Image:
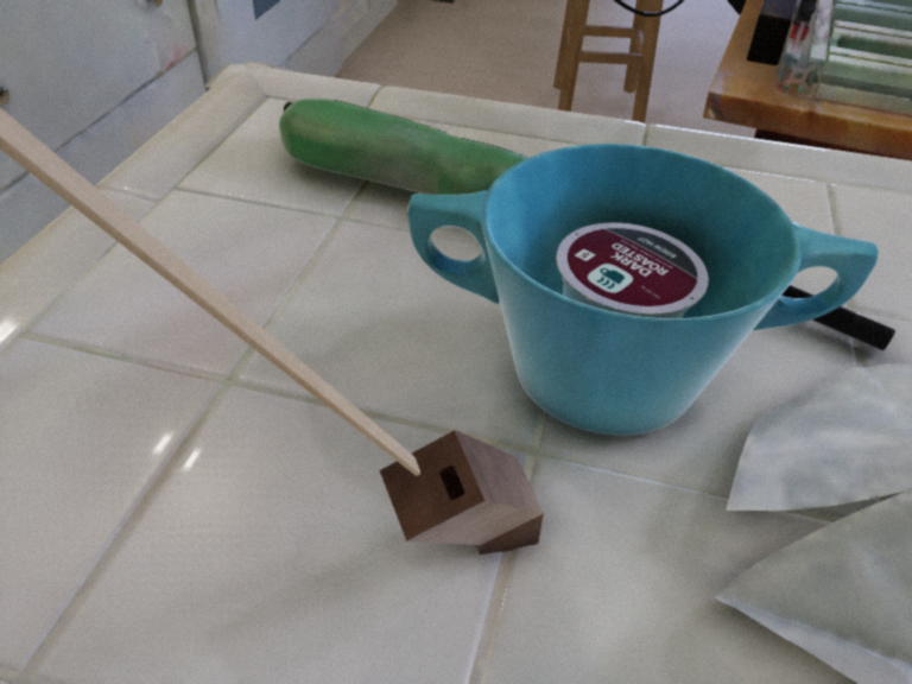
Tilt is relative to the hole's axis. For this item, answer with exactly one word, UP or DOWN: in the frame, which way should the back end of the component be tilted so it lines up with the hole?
DOWN

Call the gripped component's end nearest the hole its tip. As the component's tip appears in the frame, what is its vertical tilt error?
Tip tilted down

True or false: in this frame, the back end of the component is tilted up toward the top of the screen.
True

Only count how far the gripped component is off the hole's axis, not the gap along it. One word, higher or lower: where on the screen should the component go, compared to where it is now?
lower

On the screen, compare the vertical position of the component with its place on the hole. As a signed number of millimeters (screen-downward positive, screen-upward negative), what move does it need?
+1.4 mm

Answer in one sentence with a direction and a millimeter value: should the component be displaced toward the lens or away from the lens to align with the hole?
It should be displaced 4.3 mm toward the lens.

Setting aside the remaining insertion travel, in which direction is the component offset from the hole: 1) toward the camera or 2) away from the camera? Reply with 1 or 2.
2
